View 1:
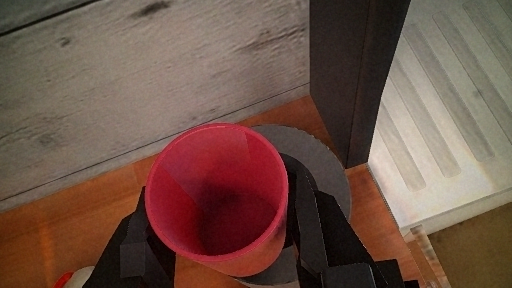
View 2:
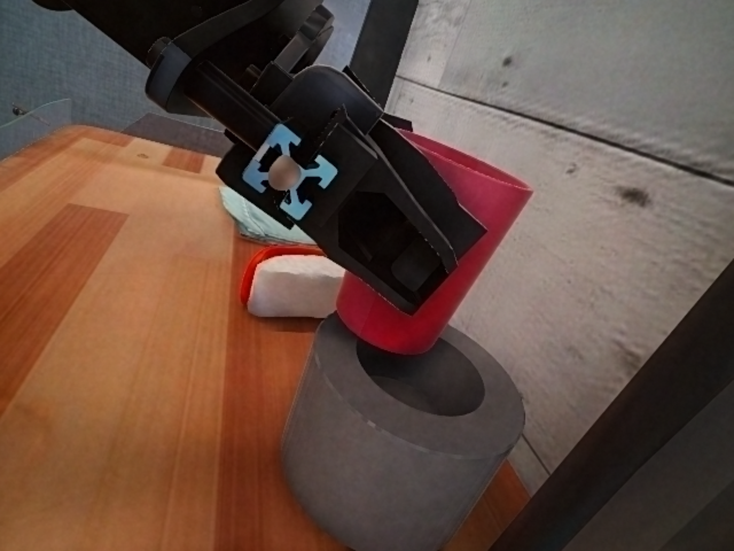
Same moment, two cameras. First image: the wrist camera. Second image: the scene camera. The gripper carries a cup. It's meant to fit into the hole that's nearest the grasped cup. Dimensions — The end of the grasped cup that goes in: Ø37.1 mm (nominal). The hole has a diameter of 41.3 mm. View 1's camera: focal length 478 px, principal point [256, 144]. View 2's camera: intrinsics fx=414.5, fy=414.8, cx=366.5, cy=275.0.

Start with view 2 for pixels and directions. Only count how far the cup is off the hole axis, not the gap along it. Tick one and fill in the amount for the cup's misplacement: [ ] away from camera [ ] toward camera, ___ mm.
Away from camera, 6.7 mm

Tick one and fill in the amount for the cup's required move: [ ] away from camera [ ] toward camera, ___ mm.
Toward camera, 6.7 mm

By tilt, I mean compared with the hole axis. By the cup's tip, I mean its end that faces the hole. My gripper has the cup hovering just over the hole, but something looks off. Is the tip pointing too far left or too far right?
Too far left.

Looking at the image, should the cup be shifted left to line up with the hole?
No

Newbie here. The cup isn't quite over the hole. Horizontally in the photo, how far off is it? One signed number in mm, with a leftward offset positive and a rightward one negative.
+15.5 mm
